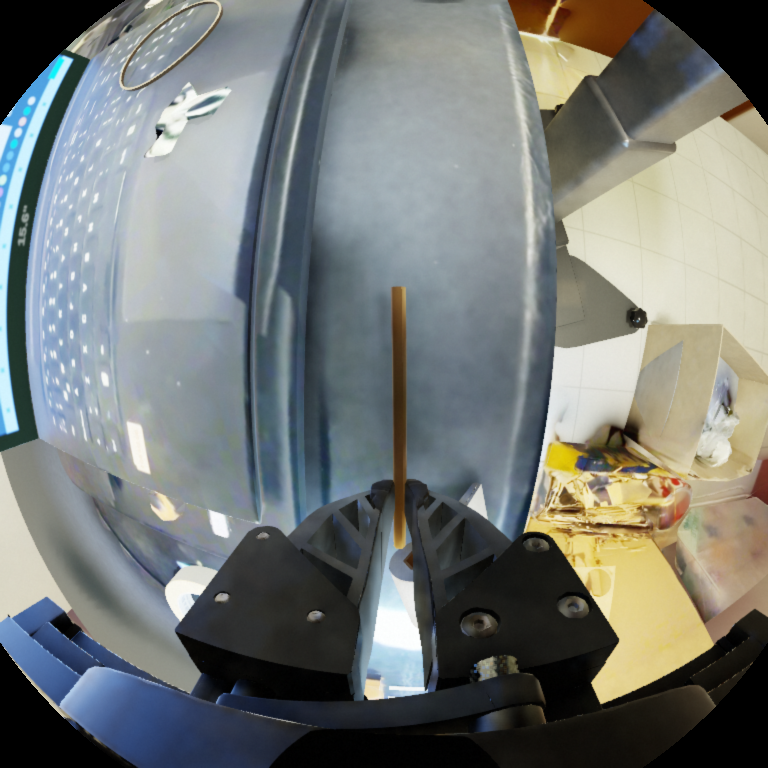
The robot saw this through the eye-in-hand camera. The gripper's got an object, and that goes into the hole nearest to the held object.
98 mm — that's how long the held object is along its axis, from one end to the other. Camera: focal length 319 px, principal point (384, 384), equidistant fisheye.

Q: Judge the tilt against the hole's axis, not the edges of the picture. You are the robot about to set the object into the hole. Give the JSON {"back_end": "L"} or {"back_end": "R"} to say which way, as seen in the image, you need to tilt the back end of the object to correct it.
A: {"back_end": "L"}
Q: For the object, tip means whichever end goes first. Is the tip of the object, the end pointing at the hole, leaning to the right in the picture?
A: No
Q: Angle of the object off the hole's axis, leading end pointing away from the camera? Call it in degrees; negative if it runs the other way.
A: 3
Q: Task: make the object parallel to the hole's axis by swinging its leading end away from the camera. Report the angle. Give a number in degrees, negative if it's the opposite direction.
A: -3
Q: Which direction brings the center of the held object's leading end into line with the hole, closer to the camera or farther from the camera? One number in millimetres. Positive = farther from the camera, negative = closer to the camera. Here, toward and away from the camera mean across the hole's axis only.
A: -8.9
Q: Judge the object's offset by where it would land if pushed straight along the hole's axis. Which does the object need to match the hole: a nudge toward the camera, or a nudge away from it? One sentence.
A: It needs a nudge toward the camera.
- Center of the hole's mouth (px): (419, 559)
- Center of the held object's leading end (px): (399, 545)
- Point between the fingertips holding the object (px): (399, 498)
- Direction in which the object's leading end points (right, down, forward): [0.02, 0.98, 0.20]
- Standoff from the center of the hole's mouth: 2.8 mm
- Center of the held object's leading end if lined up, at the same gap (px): (418, 554)
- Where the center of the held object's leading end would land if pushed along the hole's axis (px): (401, 550)
